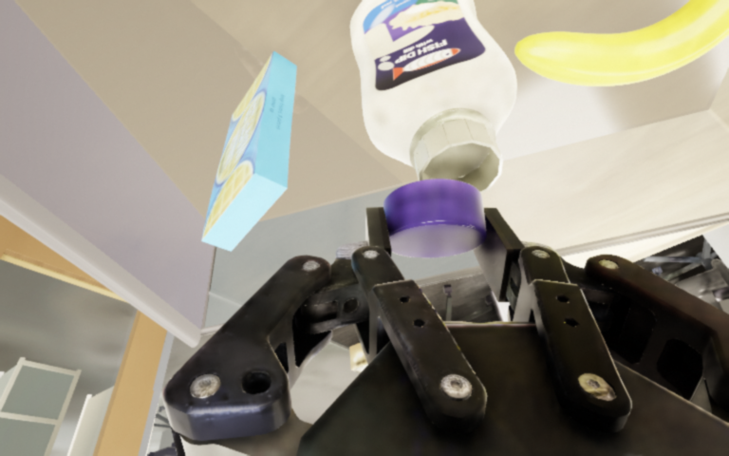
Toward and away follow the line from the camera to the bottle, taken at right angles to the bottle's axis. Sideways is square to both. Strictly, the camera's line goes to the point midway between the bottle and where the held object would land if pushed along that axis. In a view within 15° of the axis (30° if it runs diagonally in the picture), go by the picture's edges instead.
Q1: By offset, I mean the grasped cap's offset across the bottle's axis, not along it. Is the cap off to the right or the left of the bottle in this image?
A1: The left
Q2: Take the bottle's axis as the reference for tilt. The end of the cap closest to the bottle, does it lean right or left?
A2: It leans right.
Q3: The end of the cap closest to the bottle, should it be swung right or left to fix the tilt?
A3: It should be swung left.
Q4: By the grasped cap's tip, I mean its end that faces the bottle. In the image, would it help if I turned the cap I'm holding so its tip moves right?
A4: No
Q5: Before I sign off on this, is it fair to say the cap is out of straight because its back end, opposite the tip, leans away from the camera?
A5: Yes
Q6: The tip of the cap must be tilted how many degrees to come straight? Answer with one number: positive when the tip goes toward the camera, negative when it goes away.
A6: -15.4°
